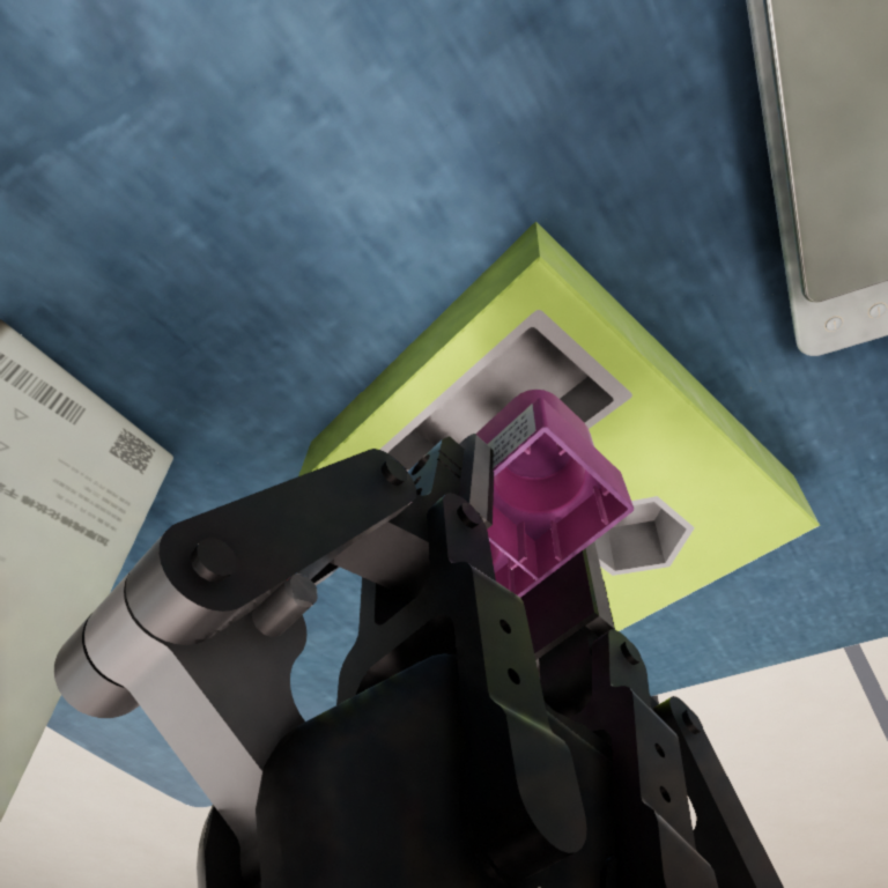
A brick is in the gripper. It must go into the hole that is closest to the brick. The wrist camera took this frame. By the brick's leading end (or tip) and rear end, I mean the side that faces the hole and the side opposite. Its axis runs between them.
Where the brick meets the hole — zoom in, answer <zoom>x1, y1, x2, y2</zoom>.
<zoom>170, 90, 620, 540</zoom>
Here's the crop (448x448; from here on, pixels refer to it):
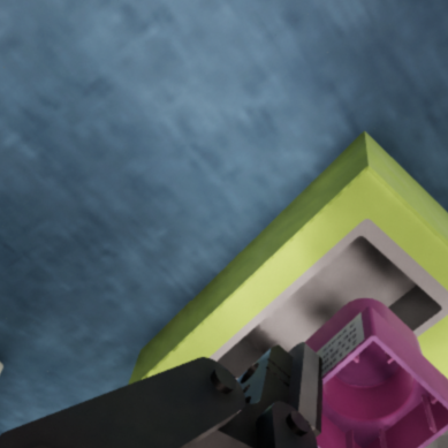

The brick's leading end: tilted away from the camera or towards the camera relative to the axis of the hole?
Away

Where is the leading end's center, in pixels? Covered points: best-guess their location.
(325, 382)

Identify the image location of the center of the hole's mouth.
(324, 336)

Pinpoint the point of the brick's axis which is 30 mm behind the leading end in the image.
(325, 437)

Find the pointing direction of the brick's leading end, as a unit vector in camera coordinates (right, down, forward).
[0.07, -0.43, 0.90]

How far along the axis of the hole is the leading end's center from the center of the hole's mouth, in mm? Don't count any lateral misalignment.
22 mm

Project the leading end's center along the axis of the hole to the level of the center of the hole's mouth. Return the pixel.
(325, 337)
